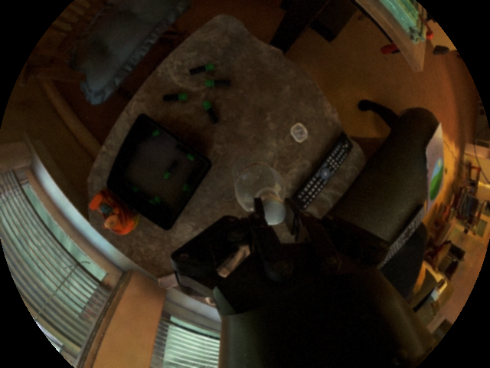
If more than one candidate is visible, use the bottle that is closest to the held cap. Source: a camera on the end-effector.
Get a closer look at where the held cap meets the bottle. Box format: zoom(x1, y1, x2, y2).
zoom(230, 150, 330, 250)
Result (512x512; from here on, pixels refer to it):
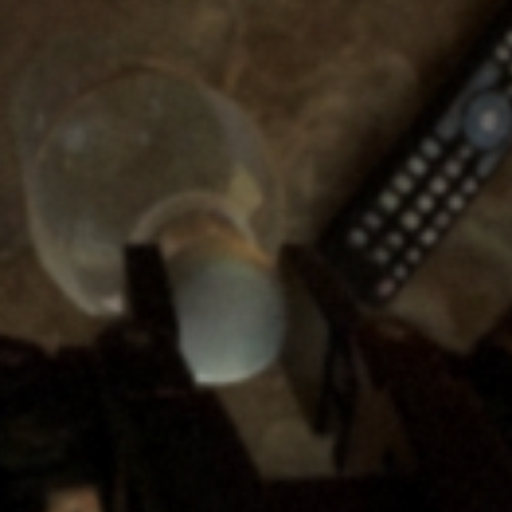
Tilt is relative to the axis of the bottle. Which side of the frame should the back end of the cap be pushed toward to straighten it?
Right
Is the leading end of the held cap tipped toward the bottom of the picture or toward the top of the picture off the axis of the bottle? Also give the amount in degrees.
down, 2°
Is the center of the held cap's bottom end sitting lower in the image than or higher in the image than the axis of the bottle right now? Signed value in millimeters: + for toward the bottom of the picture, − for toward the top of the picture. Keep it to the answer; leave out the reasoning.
+3.5
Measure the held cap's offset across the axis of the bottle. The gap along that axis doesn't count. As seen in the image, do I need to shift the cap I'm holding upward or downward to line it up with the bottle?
upward
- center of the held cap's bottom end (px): (215, 301)
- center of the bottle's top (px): (208, 280)
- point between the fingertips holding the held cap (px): (214, 289)
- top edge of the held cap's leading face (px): (218, 236)
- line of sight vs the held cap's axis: 23°
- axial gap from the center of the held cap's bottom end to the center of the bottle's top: 2.9 mm
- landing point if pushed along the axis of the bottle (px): (211, 296)
